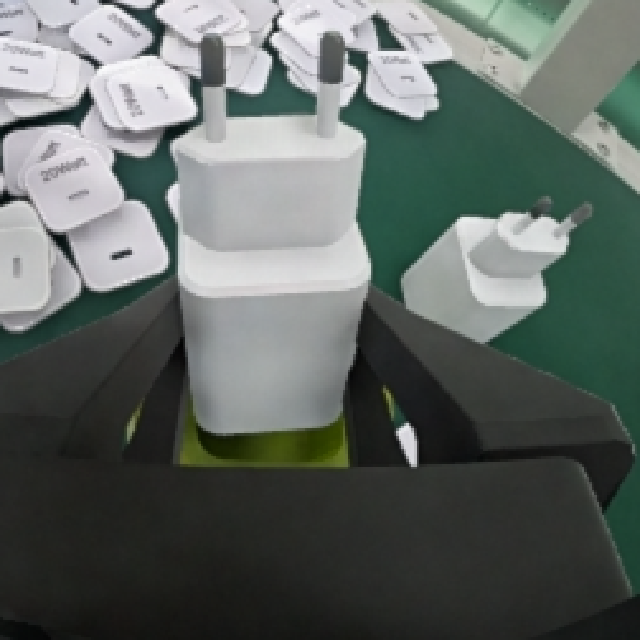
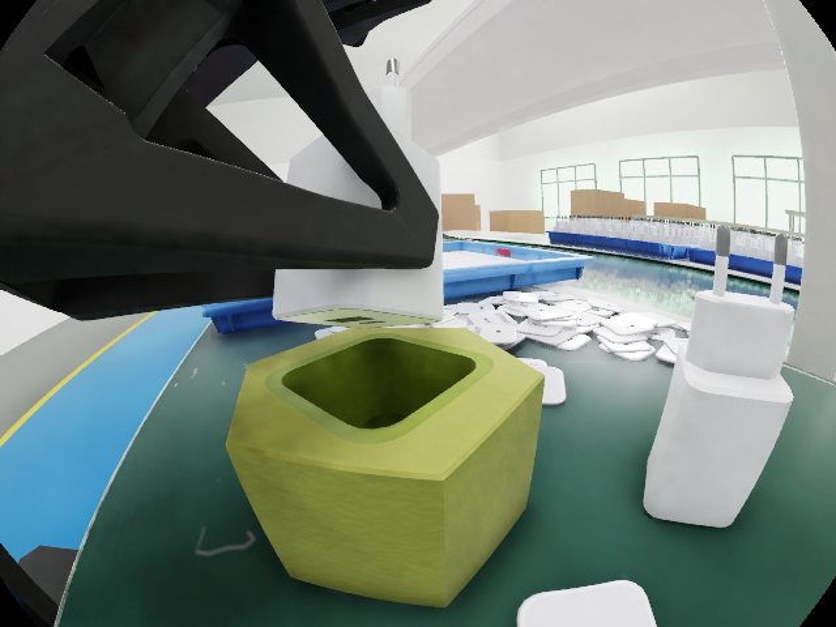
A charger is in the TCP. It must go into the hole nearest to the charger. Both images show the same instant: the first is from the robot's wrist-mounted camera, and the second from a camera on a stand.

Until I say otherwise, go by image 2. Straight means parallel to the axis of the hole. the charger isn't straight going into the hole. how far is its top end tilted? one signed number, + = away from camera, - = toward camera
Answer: +23°

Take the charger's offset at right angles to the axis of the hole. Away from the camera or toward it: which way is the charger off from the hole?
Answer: away

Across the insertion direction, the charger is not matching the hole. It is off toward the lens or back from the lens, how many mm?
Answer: Back from the lens, 3.9 mm.

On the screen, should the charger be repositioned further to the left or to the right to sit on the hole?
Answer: It should be repositioned further to the right.

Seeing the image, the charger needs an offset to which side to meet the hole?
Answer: The right

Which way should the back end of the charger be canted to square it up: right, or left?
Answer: It should be canted left.
